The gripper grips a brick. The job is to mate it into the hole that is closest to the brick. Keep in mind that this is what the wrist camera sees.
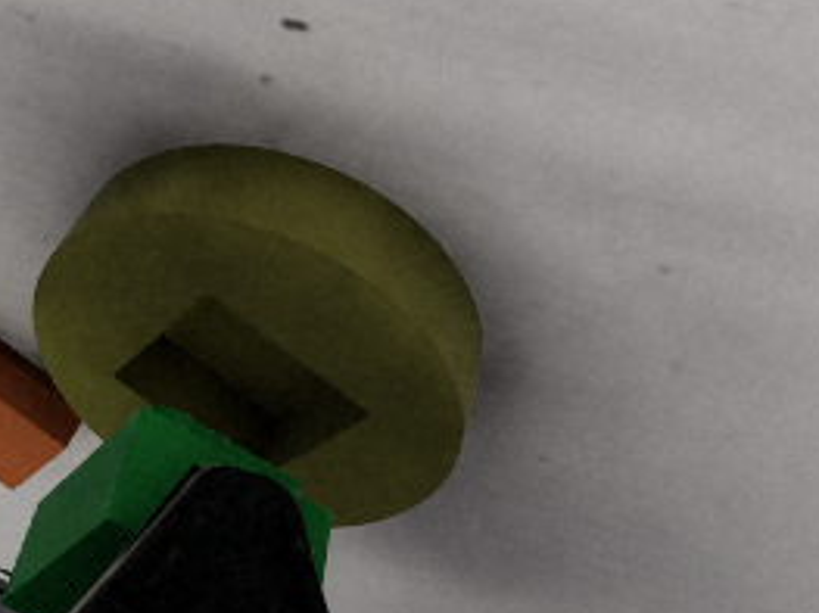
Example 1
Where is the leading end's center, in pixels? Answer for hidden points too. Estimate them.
[186, 483]
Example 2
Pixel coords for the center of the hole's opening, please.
[235, 395]
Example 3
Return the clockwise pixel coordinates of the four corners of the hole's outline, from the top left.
[112, 375], [208, 292], [371, 414], [257, 480]
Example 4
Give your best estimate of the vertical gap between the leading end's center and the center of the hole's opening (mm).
22.1 mm
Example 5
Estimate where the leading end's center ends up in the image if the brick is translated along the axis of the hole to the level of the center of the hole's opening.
[237, 377]
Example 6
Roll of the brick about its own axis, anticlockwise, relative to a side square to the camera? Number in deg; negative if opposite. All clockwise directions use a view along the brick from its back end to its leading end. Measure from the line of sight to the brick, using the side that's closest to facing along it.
-24
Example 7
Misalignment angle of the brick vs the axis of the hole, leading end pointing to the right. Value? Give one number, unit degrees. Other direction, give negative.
-9
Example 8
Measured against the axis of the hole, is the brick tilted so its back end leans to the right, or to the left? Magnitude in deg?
Right, 9 degrees
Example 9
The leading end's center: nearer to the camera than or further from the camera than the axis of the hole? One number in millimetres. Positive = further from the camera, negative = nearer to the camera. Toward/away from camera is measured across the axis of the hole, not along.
-4.7
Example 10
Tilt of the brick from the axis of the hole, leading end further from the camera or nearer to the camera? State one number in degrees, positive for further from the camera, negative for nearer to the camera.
7
